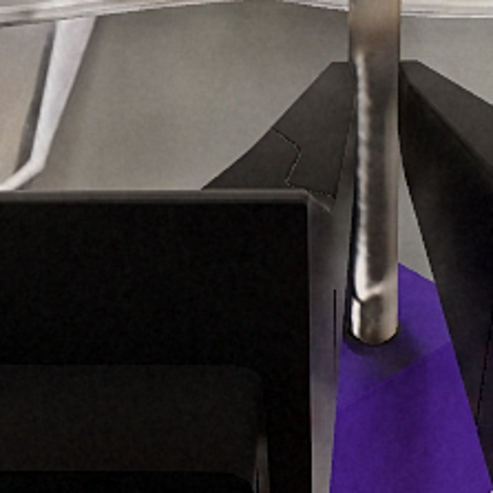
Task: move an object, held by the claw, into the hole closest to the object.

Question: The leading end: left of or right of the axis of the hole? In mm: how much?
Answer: Right, 0.2 mm
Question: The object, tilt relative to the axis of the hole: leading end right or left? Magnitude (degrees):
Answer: Left, 1 degree
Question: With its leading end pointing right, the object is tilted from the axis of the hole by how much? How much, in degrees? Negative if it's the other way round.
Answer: -1
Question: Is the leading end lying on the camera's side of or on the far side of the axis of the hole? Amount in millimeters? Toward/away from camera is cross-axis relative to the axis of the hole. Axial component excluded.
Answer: Camera's side, 6.3 mm
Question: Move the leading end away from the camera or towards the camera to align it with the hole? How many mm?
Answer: Away, 6.3 mm
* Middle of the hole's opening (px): (370, 326)
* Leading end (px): (371, 334)
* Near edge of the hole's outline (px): (370, 342)
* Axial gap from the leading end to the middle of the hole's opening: 2.4 mm
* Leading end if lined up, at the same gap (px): (370, 315)
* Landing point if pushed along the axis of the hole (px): (372, 345)
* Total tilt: 2 degrees
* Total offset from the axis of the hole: 6.3 mm
